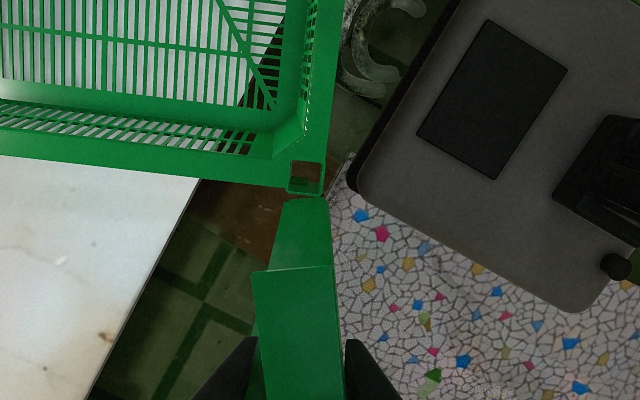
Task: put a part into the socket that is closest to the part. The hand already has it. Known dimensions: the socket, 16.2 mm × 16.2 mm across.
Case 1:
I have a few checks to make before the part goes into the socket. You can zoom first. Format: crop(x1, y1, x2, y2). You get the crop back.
crop(260, 130, 410, 280)
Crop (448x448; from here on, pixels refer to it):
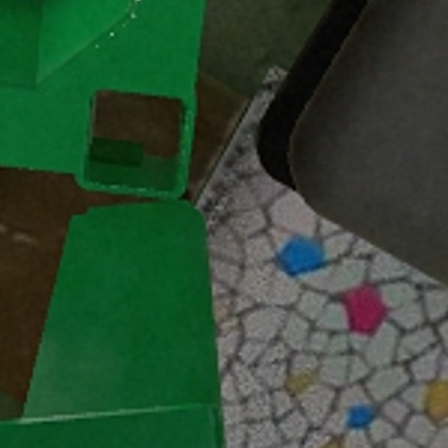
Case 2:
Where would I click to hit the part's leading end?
(145, 252)
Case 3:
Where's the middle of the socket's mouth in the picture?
(135, 140)
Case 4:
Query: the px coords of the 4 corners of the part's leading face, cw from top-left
(88, 207), (191, 197), (200, 296), (99, 305)
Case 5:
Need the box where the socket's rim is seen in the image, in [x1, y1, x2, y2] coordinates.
[82, 87, 189, 192]
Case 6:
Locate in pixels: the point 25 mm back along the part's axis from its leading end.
(142, 301)
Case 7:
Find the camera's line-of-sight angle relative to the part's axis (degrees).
15
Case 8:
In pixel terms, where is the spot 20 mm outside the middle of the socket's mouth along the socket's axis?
(132, 167)
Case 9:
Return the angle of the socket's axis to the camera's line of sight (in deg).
12
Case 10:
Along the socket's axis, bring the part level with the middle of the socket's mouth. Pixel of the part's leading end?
(148, 204)
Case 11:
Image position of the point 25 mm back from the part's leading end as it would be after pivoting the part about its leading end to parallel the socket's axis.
(141, 303)
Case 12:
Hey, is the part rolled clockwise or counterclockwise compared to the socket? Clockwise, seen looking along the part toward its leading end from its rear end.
Counterclockwise
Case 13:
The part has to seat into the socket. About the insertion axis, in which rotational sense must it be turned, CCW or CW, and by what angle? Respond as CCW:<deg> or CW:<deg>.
CW:12
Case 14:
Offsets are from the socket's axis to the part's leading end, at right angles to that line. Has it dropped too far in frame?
Yes
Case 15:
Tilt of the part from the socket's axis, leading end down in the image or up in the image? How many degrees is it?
1° down
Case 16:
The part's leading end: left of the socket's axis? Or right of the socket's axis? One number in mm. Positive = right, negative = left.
2.2
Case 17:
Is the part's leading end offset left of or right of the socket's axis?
Right
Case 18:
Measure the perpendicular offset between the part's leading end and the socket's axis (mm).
11.3
